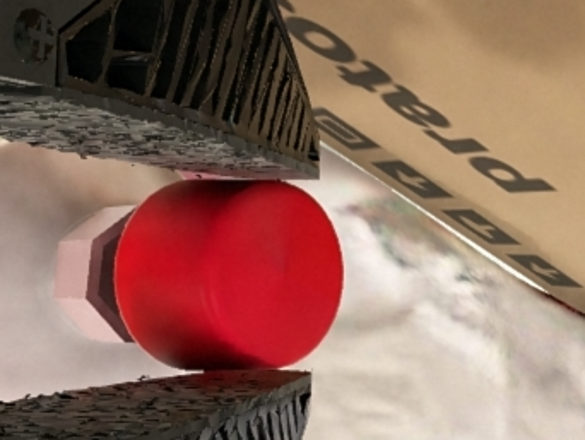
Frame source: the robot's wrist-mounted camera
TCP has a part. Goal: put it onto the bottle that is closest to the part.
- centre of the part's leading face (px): (187, 275)
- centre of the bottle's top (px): (162, 274)
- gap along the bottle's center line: 7.3 mm
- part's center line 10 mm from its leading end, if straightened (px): (221, 275)
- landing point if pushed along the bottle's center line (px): (164, 274)
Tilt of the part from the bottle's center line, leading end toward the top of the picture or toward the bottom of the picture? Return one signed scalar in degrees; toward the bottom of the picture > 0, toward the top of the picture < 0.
1
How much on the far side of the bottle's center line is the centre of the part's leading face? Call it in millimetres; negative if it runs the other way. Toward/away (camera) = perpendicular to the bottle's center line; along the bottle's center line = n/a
0.3
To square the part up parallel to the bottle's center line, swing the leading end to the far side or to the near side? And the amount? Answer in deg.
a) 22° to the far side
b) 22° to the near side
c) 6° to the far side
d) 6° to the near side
a
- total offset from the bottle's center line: 0.3 mm
